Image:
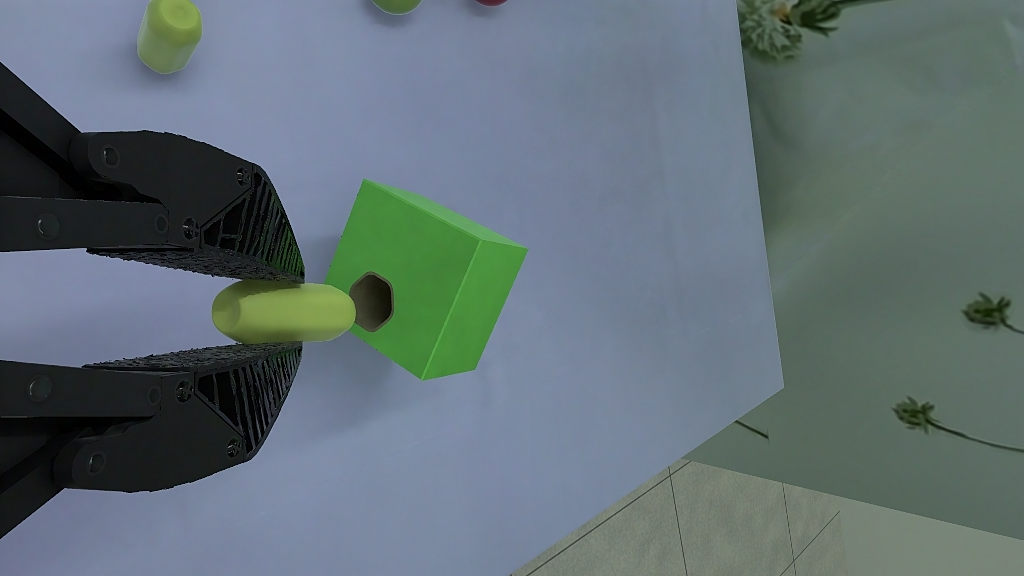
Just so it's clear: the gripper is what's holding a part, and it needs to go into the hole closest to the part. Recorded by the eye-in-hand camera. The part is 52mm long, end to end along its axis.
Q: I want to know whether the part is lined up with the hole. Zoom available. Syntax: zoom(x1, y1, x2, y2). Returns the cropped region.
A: zoom(160, 170, 530, 540)
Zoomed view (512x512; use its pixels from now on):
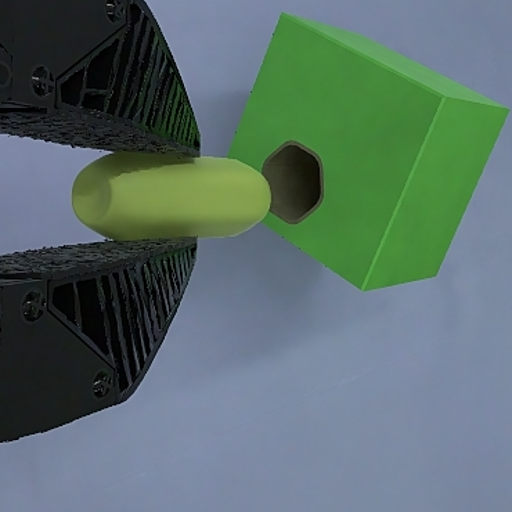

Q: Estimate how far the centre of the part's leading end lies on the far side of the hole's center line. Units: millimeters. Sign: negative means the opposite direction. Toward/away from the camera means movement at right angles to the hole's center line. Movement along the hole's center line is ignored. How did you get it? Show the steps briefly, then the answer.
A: Leading end at (252, 197), hole at (292, 182)
Gap along the axis ≈ 25.3 mm
Pushed straight in, it lands at (311, 196)
Its miss has a component of 19.0 px to the near side
Scale that way ≈ 2.59 px/mm
Offset = 19.0 / 2.59 = 7.3 mm
So: -7.3

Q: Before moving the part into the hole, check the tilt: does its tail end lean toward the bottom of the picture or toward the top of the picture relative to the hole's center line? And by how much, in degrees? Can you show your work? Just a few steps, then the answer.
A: Leading end at (252, 197)
50 mm back along its center line: (100, 195)
If it were straight, that would be at (92, 201)
The difference has a component of 6.0 px toward the top of the picture
At about 4.55 px/mm, that's 6.0 / 4.55 = 1.3 mm
Its tail end leans asin(1.3 / 50) = 1° that way, so its leading end points toward the bottom of the picture
So: 1° up

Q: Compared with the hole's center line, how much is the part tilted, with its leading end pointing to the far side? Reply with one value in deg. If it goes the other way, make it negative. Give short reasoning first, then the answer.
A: Leading end at (252, 197)
50 mm back along its center line: (100, 195)
If it were straight, that would be at (92, 201)
The difference has a component of 7.6 px to the near side
At about 3.09 px/mm, that's 7.6 / 3.09 = 2.5 mm
Its tail end leans asin(2.5 / 50) = 3° that way, so its leading end points to the far side
So: 3
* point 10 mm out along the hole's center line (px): (269, 182)
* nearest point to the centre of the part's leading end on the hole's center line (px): (232, 182)
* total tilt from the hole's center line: 3°
